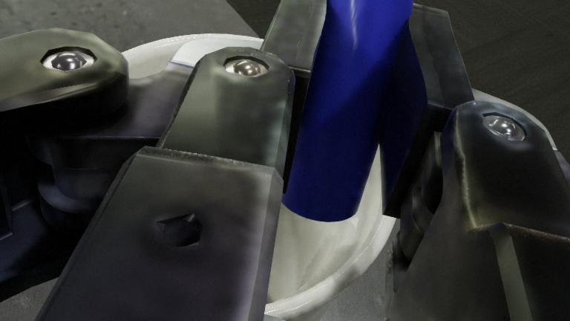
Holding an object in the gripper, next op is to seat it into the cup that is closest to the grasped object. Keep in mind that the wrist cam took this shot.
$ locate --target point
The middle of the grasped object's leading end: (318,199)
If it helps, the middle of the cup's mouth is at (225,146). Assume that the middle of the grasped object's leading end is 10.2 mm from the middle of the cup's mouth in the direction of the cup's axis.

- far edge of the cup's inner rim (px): (250,41)
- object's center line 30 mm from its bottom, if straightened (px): (349,100)

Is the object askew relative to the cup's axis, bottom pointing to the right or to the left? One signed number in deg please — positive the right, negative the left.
-2.3
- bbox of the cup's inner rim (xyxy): [44, 38, 389, 309]
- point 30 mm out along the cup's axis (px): (230,53)
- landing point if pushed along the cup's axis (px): (310,224)

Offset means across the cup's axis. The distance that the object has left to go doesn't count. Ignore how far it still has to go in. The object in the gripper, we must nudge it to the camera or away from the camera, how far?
Away from the camera, 18 mm.

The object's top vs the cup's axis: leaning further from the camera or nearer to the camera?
further

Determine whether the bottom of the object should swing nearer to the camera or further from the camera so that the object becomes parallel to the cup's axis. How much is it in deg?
further, 25.2°
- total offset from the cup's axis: 30 mm
